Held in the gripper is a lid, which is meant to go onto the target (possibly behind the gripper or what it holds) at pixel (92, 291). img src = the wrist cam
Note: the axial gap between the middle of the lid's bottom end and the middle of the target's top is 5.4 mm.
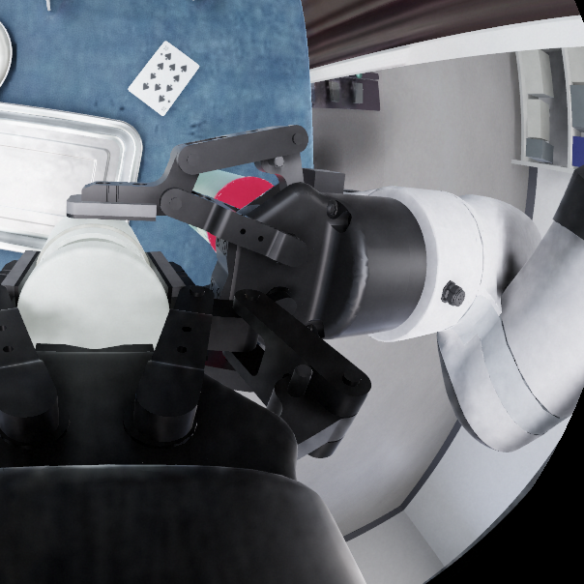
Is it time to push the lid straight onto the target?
No. Tilt the lid's rear end 5° to the far side, pivoting on its leading end. Move the lid 5.7 mm to the near side. Then push it straight on.
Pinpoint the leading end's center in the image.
(93, 311)
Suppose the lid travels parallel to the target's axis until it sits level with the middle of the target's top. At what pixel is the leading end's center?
(93, 304)
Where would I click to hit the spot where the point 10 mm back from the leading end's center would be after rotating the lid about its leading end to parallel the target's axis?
(93, 324)
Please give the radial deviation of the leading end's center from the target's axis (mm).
5.7
